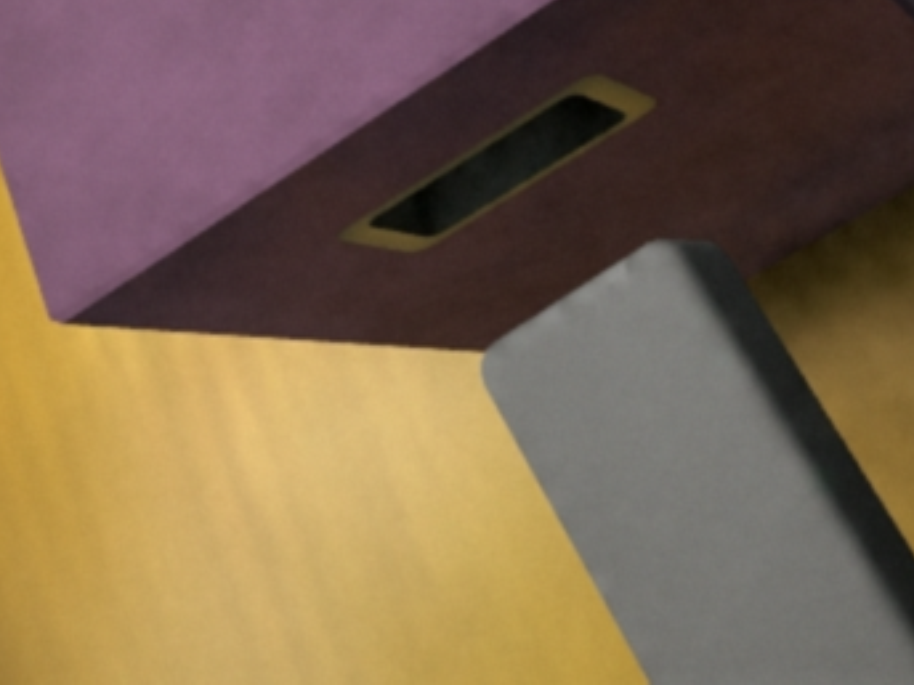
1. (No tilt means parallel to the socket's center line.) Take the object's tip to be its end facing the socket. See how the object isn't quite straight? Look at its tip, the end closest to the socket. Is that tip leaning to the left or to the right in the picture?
Left
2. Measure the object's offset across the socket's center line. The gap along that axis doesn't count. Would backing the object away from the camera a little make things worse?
No
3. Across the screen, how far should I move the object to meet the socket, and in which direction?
2 mm to the left
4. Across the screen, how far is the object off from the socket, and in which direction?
2 mm to the right
